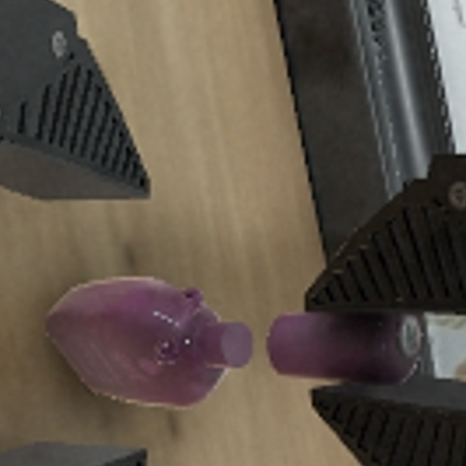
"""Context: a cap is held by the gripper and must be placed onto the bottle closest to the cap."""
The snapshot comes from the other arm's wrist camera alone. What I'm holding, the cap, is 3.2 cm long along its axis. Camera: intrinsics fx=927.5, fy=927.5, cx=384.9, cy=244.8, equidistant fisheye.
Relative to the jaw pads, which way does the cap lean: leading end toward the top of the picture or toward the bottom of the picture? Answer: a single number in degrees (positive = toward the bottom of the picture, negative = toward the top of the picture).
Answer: 0.3
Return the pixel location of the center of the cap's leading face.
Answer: (285, 344)
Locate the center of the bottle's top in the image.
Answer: (237, 344)
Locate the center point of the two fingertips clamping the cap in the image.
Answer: (357, 344)
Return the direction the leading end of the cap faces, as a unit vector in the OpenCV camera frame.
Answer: [-0.86, 0.05, 0.51]
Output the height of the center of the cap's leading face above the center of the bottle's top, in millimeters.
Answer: 15 mm
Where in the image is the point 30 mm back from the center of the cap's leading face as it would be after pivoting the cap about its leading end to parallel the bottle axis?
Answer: (391, 344)
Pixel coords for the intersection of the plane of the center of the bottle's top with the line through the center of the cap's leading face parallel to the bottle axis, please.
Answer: (238, 344)
